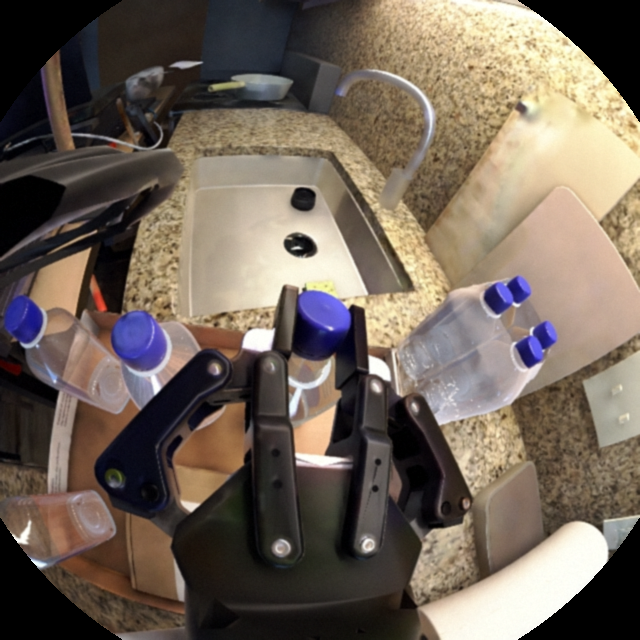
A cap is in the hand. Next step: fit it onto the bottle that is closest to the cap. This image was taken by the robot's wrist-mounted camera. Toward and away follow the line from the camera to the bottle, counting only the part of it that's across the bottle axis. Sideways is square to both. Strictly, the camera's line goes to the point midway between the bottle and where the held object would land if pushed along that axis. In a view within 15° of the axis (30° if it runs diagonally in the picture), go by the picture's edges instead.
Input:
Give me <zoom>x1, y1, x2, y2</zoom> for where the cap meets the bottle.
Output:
<zoom>260, 290, 370, 400</zoom>
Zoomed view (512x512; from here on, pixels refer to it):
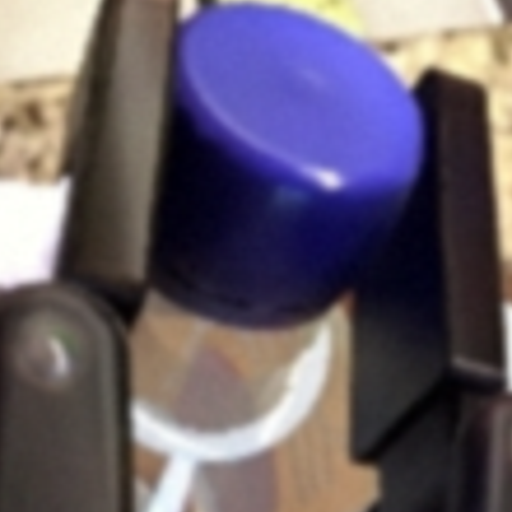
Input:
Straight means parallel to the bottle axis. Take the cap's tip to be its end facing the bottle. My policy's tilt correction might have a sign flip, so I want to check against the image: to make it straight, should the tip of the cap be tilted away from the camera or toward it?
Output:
The tip should be tilted away from the camera.
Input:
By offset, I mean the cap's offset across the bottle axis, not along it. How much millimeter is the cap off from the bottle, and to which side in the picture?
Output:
3.4 mm to the left
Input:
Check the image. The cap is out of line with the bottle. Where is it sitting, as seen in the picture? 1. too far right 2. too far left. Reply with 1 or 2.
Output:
2
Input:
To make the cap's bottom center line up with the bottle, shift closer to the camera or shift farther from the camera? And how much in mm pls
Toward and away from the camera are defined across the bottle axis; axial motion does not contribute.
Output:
closer, 1.7 mm
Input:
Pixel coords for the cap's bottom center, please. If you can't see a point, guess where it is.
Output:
[227, 227]
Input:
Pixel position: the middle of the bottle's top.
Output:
[234, 280]
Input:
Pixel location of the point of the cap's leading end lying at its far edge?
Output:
[268, 153]
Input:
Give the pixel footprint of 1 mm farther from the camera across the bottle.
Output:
7.9
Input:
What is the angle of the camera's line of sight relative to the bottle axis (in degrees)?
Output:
25°
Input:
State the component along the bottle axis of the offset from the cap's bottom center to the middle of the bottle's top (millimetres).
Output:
7.7 mm
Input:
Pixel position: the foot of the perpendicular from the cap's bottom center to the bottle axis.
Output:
[249, 254]
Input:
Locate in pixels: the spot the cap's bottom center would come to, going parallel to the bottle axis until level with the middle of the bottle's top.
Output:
[214, 255]
